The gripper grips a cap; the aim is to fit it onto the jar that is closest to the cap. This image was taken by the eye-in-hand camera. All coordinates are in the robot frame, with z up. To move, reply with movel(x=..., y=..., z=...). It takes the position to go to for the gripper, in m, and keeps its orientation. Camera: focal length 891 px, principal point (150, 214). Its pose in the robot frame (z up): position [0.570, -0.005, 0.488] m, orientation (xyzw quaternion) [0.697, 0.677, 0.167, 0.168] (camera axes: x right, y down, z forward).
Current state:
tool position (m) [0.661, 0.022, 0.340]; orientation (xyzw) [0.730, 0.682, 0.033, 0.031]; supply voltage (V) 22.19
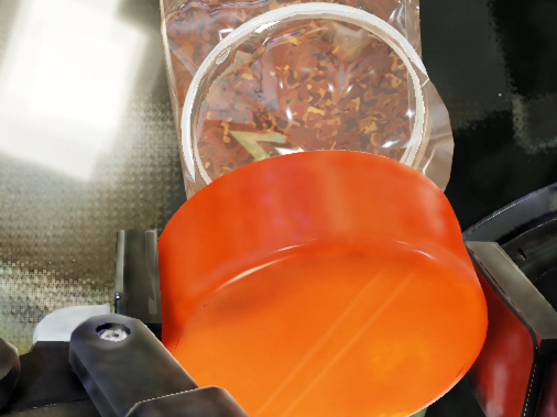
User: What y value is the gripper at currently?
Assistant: 0.022
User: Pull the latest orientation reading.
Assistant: [0.730, 0.682, 0.033, 0.031]
